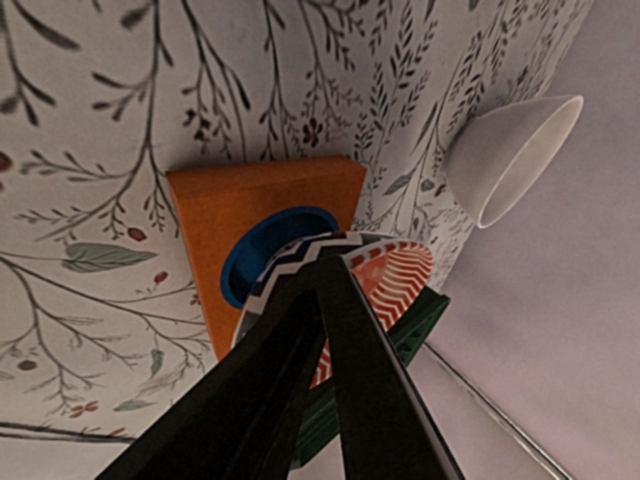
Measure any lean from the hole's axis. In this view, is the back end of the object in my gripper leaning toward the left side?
Yes
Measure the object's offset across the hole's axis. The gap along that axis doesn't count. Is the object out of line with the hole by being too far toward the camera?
No
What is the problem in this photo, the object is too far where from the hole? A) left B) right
B
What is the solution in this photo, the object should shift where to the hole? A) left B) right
A
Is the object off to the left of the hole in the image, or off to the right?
It's off to the right.
